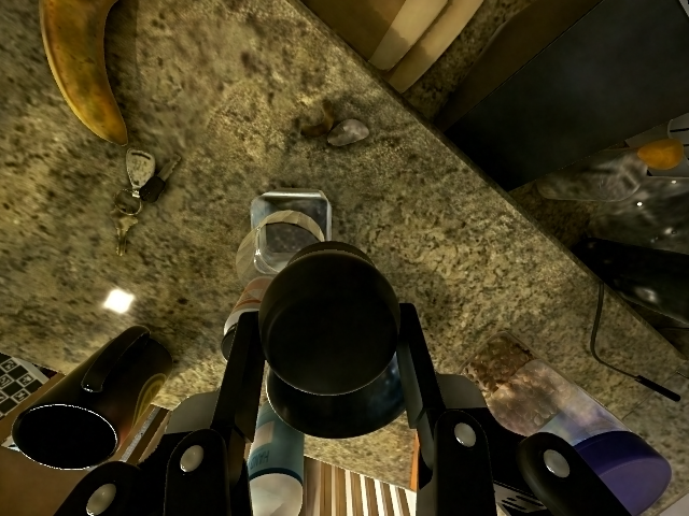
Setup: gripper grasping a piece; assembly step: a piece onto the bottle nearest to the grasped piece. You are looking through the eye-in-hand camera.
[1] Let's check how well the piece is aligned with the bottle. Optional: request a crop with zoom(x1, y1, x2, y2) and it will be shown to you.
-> zoom(190, 160, 450, 420)
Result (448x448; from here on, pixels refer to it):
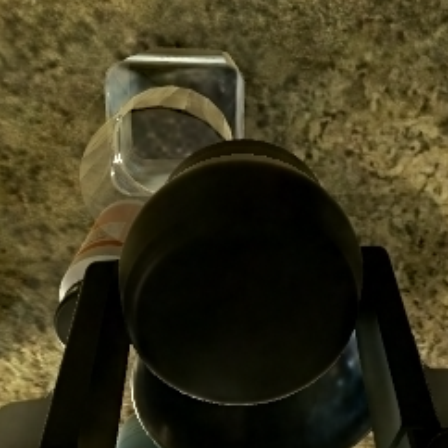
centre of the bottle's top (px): (160, 184)
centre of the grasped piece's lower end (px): (243, 221)
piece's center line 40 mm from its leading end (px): (242, 312)
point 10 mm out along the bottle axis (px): (156, 198)
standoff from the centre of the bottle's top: 5.7 mm
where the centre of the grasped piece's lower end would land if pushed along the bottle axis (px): (241, 212)
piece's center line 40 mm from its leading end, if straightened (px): (258, 310)

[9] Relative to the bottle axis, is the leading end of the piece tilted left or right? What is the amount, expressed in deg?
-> right, 4°

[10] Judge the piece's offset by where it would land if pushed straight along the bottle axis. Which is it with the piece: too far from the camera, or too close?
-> Too far from the camera, 7.7 mm.

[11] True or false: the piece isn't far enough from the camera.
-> False

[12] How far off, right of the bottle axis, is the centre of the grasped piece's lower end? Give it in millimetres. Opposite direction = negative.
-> +23.2
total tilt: 4°
